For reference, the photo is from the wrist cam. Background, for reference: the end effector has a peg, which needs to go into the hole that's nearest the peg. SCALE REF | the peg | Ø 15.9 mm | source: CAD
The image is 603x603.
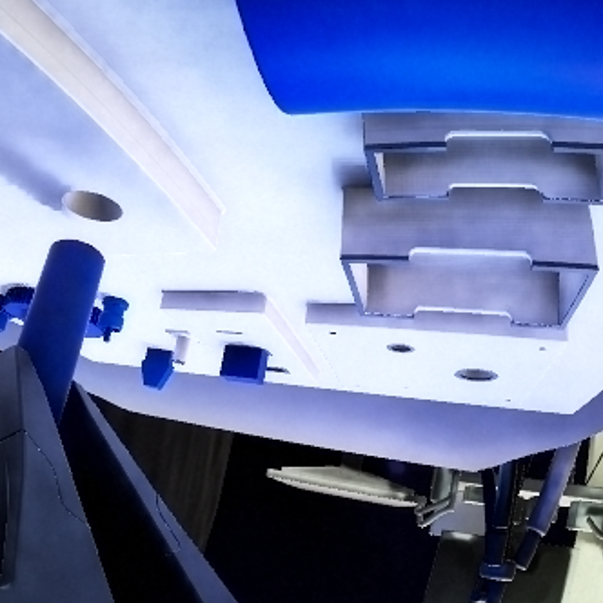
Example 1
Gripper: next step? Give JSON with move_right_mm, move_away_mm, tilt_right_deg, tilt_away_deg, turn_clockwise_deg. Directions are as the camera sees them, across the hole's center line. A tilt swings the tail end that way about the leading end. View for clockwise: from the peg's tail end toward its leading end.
{"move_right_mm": 0.5, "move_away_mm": -5.6, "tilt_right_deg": 2, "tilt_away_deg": 11, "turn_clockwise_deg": 0}
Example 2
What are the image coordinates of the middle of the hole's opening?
(92, 207)
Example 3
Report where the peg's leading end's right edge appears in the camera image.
(105, 263)
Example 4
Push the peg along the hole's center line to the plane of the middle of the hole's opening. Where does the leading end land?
(88, 214)
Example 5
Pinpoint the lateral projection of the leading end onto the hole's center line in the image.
(81, 248)
